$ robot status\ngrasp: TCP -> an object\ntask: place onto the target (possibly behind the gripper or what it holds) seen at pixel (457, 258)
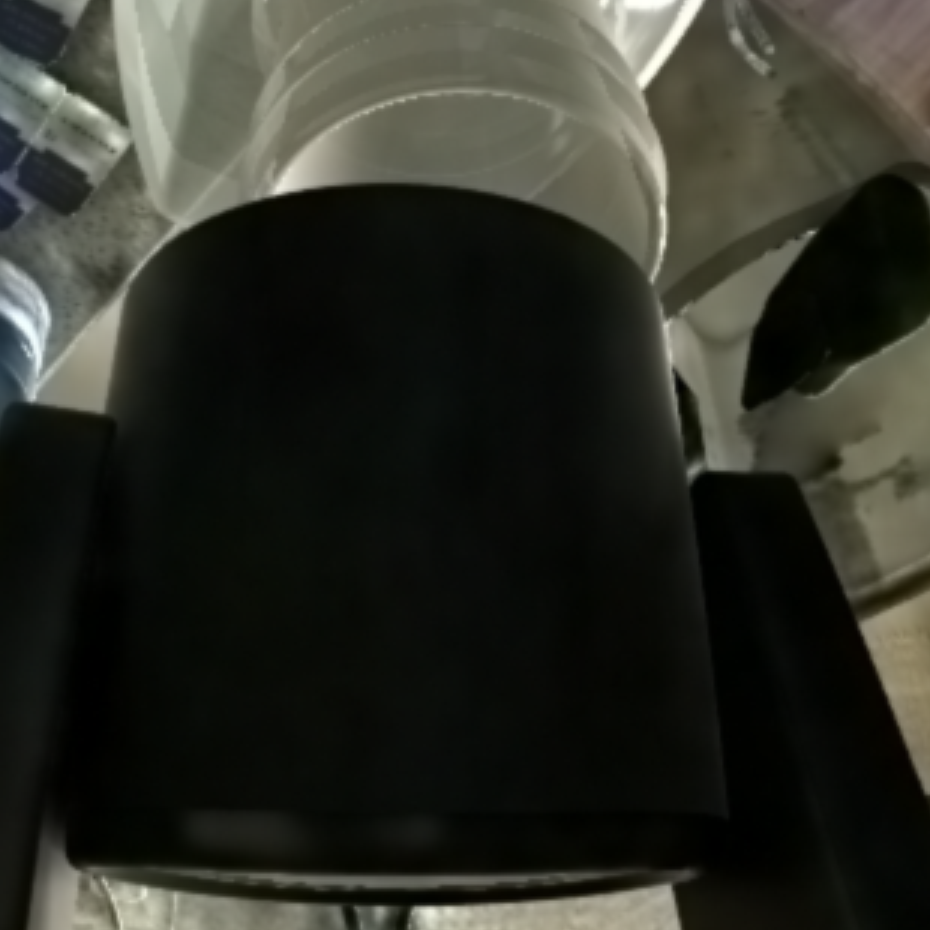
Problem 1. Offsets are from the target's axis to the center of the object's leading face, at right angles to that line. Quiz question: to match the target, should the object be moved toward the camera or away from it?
Toward it
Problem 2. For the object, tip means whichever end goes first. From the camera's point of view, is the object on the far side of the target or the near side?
The far side
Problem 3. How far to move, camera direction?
2.5 mm toward the camera.
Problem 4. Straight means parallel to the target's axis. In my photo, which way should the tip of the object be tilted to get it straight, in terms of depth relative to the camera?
Away from the camera
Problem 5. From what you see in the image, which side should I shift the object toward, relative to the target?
The right
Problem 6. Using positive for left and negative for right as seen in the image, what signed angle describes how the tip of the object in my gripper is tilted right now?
-2°
